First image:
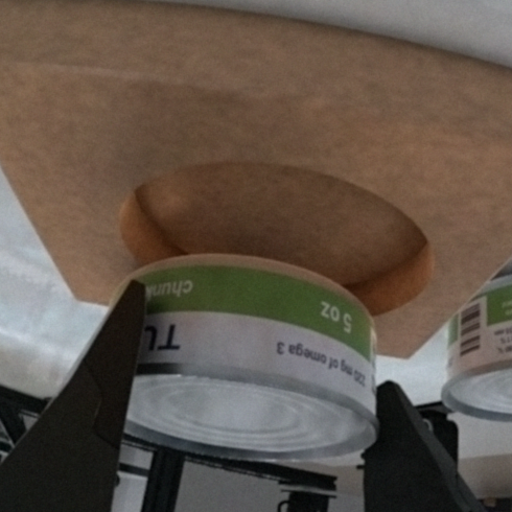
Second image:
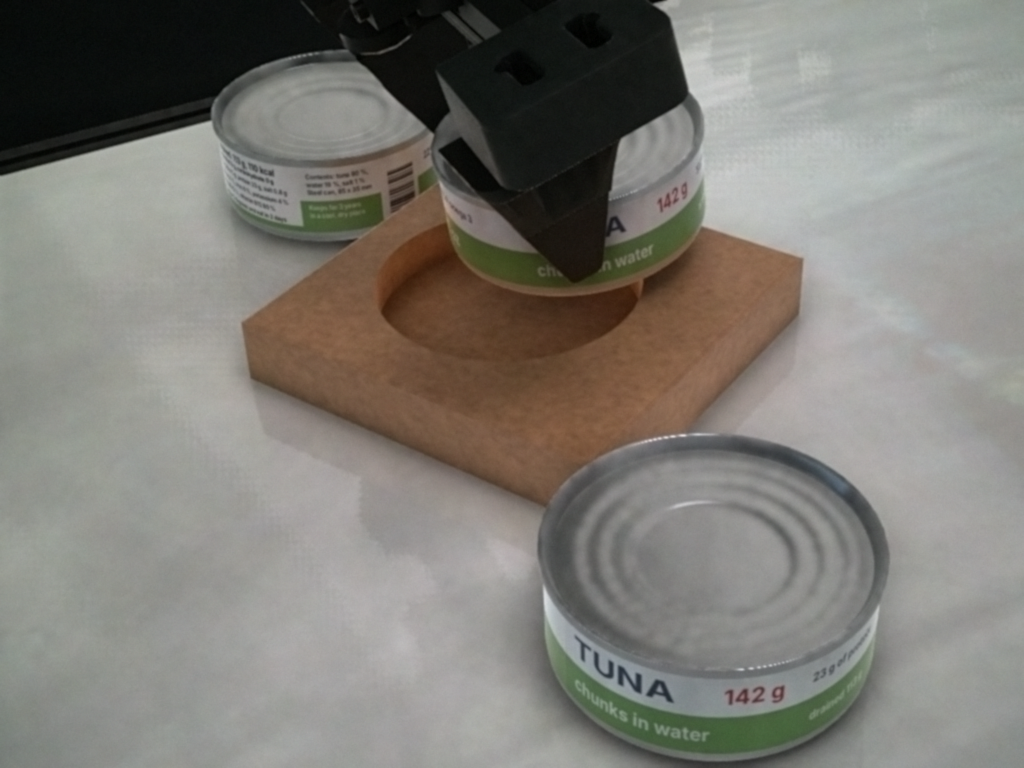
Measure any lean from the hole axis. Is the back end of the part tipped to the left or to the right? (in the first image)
right

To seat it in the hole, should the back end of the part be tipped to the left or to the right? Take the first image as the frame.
left

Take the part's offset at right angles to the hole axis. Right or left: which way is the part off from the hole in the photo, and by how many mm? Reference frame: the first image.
Left, 5.5 mm

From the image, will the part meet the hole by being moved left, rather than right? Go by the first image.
No

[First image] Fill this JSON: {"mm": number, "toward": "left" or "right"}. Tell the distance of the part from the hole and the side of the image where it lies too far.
{"mm": 5.5, "toward": "left"}

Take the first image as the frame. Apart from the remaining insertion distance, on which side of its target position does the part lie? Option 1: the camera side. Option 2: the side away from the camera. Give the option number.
2

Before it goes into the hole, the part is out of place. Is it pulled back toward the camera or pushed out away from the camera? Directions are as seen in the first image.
Pushed out

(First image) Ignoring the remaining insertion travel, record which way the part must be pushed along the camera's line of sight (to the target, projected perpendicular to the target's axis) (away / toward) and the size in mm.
Toward, 31.4 mm

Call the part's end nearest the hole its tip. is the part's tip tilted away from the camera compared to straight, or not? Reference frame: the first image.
yes

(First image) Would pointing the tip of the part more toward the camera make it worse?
No
